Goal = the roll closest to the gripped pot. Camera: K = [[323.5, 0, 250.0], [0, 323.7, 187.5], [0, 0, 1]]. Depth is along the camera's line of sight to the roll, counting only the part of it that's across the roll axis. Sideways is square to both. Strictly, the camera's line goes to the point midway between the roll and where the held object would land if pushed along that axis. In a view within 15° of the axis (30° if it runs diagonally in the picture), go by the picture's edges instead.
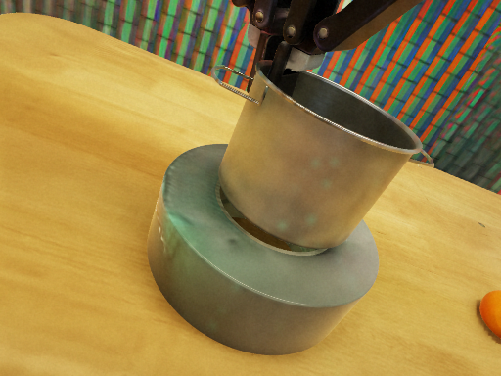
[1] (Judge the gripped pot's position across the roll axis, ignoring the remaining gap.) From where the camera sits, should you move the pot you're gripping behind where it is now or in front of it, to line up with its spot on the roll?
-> In front
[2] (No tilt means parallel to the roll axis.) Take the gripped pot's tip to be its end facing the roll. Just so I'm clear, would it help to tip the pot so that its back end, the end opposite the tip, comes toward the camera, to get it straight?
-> Yes
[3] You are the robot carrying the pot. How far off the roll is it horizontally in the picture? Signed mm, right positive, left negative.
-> +1.6 mm
